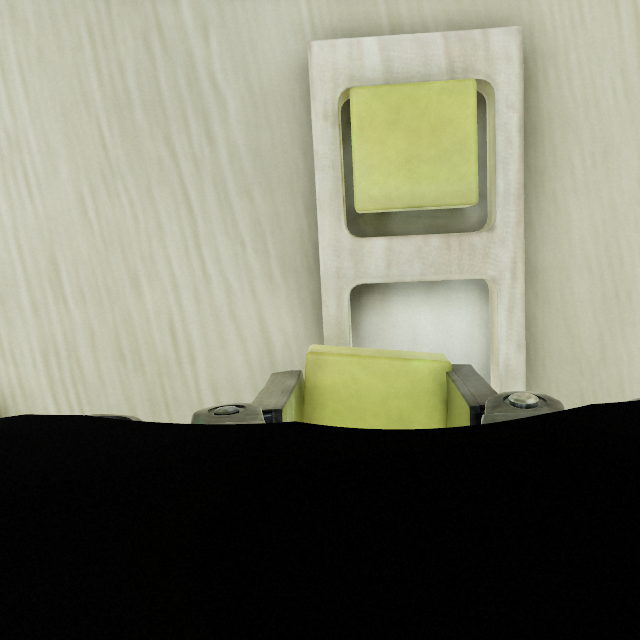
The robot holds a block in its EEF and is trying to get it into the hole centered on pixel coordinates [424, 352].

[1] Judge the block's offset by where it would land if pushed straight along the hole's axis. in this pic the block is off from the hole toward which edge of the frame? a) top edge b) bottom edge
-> b

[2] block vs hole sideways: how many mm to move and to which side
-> 13.7 mm, right

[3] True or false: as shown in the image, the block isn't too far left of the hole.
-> False

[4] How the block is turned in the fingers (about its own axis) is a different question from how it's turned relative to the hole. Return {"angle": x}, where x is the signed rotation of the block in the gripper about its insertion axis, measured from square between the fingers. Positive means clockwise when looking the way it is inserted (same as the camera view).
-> {"angle": 7}

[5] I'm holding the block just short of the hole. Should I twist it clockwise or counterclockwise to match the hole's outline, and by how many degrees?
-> Counterclockwise, 6 degrees.

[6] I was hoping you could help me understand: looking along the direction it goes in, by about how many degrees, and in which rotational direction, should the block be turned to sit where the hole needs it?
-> 6° counterclockwise
